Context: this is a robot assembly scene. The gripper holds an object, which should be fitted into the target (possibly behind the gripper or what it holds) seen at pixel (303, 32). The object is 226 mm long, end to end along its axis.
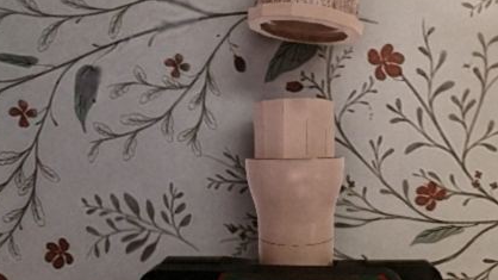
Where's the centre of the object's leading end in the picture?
[293, 103]
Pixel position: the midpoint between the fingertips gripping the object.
[296, 276]
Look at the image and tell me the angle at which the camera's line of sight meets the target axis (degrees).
78 deg
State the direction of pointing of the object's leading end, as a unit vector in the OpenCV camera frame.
[-0.02, -1.00, -0.04]
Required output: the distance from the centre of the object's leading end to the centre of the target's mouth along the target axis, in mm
31.9 mm
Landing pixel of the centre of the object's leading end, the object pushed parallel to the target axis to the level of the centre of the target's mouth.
[303, 32]
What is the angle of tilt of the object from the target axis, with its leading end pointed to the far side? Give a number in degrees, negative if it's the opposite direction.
7
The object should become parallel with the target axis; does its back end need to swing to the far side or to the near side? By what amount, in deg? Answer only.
Far side, 7 deg
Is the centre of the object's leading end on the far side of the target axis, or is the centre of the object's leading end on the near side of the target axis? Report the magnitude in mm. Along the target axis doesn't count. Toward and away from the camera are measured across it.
Hard to tell from this view: probably between 6.0 mm to the near side and 5.0 mm to the far side. I'd look again from closer, or from another side.
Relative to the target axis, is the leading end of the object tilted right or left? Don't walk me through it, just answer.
Left
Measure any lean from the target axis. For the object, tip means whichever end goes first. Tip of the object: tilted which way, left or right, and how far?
9° to the left
